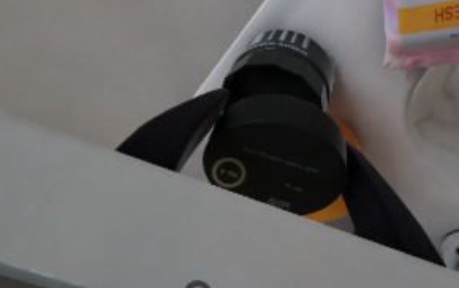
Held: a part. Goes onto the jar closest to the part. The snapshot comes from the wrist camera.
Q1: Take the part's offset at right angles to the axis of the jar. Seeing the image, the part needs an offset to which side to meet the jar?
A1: The left

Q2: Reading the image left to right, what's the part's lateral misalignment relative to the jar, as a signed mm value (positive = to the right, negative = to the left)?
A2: +12 mm

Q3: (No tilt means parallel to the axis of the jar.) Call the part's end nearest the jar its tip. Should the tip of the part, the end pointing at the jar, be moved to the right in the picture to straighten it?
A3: Yes

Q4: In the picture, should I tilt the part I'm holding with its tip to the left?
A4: No

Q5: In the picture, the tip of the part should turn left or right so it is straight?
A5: right

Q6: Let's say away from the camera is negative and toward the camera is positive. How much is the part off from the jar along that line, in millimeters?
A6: -2 mm

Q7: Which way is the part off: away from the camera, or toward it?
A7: away
